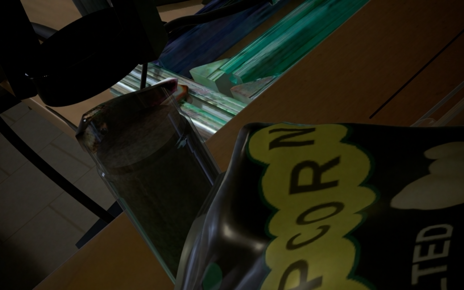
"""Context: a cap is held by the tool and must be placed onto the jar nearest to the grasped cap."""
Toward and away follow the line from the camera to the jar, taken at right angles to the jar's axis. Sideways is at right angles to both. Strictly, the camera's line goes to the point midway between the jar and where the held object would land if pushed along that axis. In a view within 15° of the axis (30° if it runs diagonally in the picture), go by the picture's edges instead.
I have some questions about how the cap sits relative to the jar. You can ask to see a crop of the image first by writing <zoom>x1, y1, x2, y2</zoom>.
<zoom>0, 10, 220, 230</zoom>
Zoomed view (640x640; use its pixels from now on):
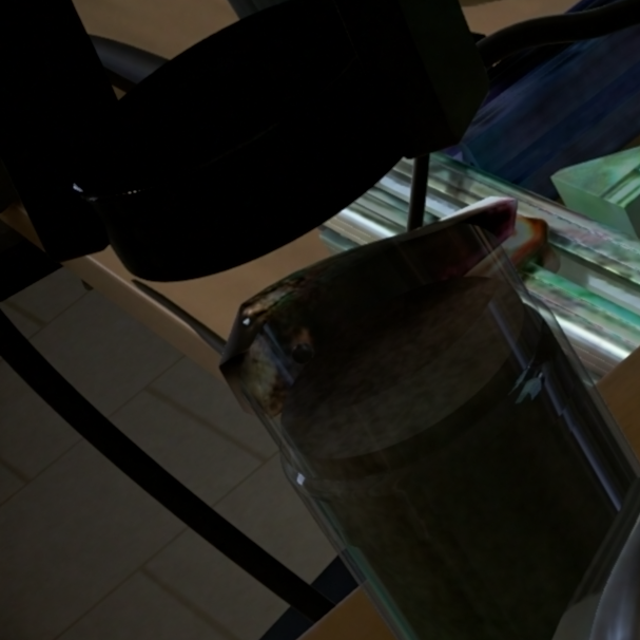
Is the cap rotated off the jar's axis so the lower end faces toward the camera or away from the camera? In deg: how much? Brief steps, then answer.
If it were straight, the cap would be seen about 67° from end-on
It's seen about 69° from end-on
Its rear end leans 69 - 67 = 2° away from the camera, so its lower end points toward the camera
Answer: 2° toward
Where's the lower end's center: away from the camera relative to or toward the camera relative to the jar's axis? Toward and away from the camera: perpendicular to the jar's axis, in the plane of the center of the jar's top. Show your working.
Lower end at x=277, y=173, jar at x=401, y=364
Gap along the axis ≈ 33.3 mm
Pushed straight on, it lands at x=402, y=371
Its miss has a component of 6.8 px toward the camera
Scale that way ≈ 3.59 px/mm
Offset = 6.8 / 3.59 = 1.9 mm
Answer: toward
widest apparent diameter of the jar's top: 275 px
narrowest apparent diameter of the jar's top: 131 px
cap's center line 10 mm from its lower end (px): x=237, y=107
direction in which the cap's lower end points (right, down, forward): [0.42, 0.76, 0.50]
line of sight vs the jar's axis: 62°
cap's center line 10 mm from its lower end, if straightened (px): x=237, y=109
